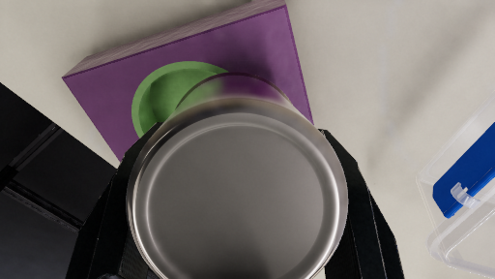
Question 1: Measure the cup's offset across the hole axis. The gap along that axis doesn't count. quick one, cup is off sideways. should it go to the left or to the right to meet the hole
to the left
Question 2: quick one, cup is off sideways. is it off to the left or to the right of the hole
to the right
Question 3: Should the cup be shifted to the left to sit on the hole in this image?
Yes
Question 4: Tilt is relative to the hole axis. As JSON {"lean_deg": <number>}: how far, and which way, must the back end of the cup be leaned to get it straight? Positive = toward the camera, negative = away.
{"lean_deg": -23}
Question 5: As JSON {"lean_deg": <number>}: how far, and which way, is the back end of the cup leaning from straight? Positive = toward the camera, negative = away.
{"lean_deg": 23}
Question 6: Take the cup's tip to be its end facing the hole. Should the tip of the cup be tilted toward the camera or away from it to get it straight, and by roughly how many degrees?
Toward the camera, 23°
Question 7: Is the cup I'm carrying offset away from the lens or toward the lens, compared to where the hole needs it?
It's offset toward the lens.
